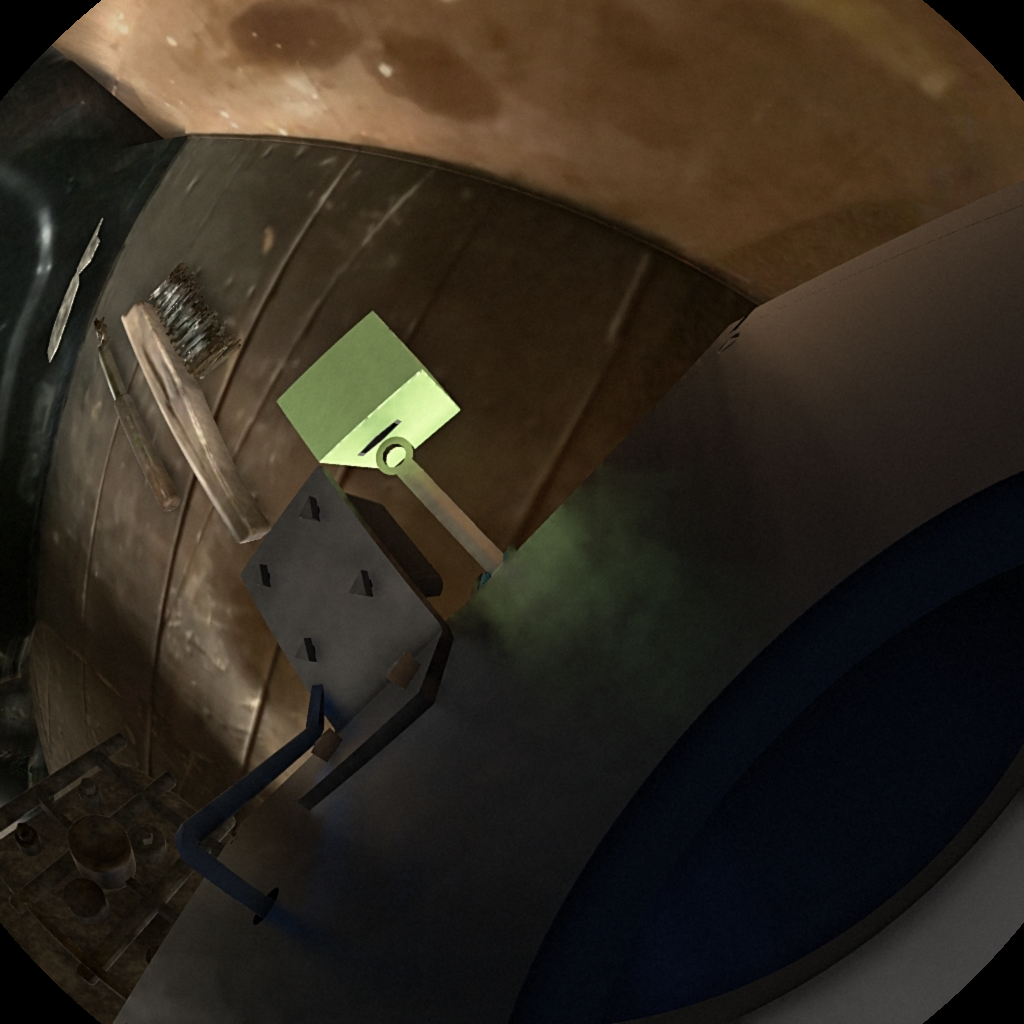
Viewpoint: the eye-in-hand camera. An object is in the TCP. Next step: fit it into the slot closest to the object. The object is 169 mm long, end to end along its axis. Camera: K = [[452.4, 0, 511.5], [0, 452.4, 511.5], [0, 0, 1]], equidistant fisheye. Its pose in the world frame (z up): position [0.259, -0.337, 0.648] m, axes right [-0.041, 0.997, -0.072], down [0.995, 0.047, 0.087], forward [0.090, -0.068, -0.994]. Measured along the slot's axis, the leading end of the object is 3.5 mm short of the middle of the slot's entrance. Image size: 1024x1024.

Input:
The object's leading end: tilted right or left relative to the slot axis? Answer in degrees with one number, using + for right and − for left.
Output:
-4
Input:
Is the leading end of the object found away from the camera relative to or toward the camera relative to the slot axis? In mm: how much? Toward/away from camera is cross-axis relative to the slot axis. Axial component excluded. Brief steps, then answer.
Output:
Leading end at [384, 444], slot at [379, 438]
Gap along the axis ≈ 3.5 mm
Pushed straight in, it lands at [379, 438]
Its miss has a component of 0.3 px toward the camera
Scale that way ≈ 0.66 px/mm
Offset = 0.3 / 0.66 = 0.5 mm
=> 0.5 mm toward
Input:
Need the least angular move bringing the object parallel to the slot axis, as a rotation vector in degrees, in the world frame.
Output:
[-9, 10, -7]
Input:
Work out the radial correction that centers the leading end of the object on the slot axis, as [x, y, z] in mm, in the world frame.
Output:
[0.1, -0.1, -0.4]
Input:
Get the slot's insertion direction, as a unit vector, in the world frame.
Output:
[-0.75, -0.67, 0.00]
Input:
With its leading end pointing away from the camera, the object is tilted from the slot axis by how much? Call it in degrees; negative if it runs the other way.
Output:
14
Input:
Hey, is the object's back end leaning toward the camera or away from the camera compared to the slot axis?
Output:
toward
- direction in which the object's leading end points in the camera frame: [-0.69, -0.69, 0.21]
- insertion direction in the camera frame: [-0.63, -0.77, -0.02]
